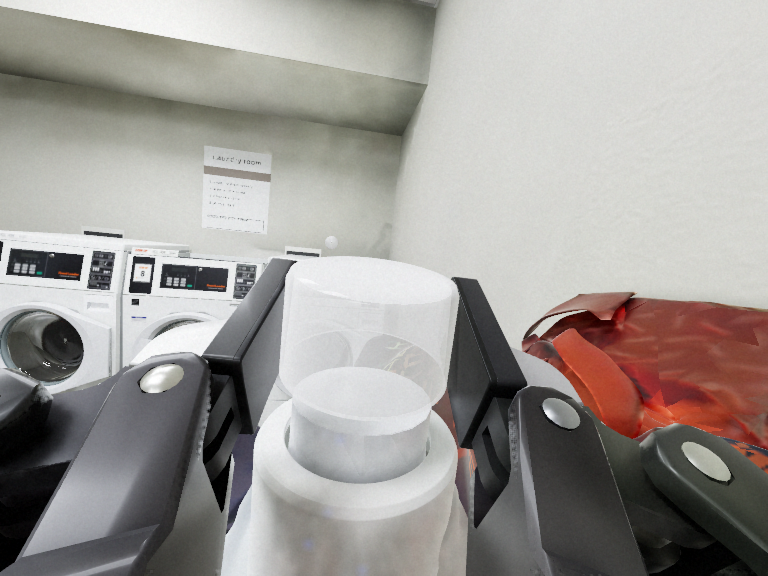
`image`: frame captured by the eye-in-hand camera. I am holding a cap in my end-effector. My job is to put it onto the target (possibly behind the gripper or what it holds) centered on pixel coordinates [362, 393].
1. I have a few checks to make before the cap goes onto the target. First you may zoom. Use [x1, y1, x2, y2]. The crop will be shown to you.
[230, 180, 570, 520]
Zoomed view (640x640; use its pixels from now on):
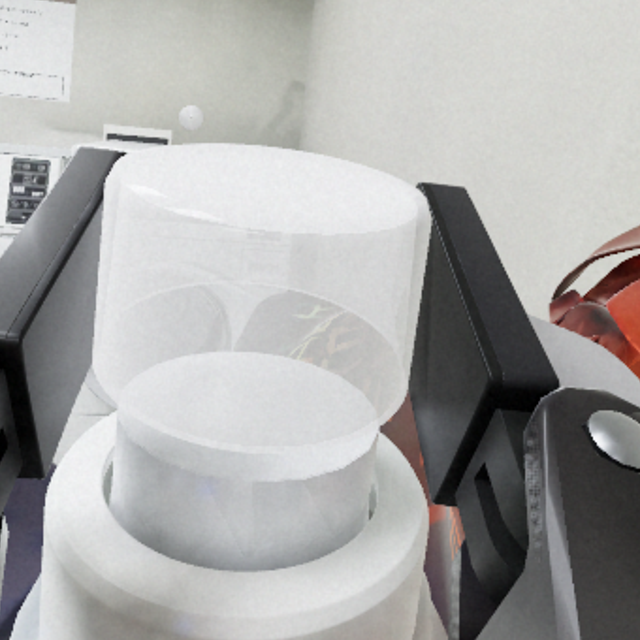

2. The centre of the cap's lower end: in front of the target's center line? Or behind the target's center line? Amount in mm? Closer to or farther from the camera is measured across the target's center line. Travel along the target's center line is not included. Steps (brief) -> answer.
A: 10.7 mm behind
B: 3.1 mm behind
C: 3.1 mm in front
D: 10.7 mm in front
Bottom at (254, 346), target at (250, 401)
Gap along the axis ≈ 10.4 mm
Pushed straight on, it lands at (248, 411)
Its miss has a component of 9.9 px toward the viewer
Scale that way ≈ 3.16 px/mm
Offset = 9.9 / 3.16 = 3.1 mm
Answer: C

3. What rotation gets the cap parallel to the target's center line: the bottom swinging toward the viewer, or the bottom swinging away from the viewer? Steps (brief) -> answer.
If it were straight, the cap would be seen about 68° from end-on
It's seen about 60° from end-on
Its upper end leans 68 - 60 = 8° toward the viewer, so its bottom points away from the viewer
Answer: Toward
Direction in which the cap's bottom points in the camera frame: [-0.12, 0.96, 0.26]
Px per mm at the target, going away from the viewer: 3.1
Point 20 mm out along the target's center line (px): (262, 278)
